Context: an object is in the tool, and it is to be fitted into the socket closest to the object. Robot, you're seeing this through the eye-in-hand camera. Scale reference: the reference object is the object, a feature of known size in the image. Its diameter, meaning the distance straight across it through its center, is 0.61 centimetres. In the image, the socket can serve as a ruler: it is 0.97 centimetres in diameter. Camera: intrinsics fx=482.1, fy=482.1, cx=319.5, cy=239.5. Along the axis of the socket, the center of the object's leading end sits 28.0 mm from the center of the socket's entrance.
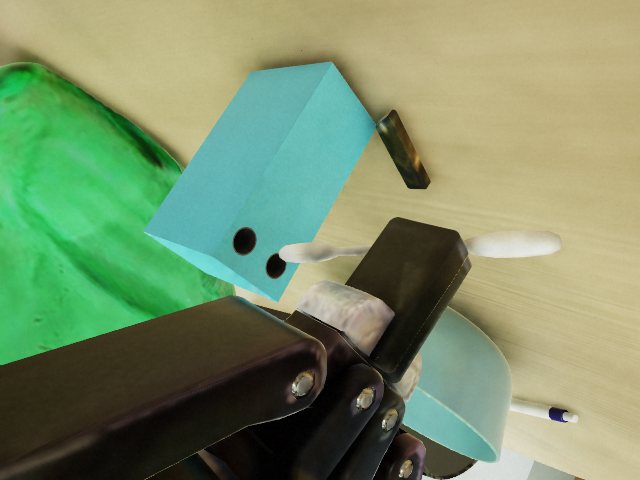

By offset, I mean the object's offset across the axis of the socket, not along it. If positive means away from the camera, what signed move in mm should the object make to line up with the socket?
+6.0 mm

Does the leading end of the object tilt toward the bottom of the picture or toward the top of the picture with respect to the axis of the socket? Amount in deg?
down, 14°

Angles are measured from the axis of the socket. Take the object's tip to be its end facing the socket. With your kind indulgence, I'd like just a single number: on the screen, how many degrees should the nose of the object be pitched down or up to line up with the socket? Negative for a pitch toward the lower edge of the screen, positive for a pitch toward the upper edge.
+14°

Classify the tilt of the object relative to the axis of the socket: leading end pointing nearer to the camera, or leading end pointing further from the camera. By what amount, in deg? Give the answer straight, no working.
nearer, 6°

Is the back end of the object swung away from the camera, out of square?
Yes
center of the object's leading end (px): [280, 253]
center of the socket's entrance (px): [244, 241]
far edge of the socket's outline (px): [254, 244]
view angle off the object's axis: 49°
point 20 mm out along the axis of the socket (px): [279, 251]
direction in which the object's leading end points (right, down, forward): [-0.80, 0.05, 0.59]
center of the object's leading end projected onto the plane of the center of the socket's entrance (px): [231, 239]
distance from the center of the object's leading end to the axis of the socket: 6.0 mm
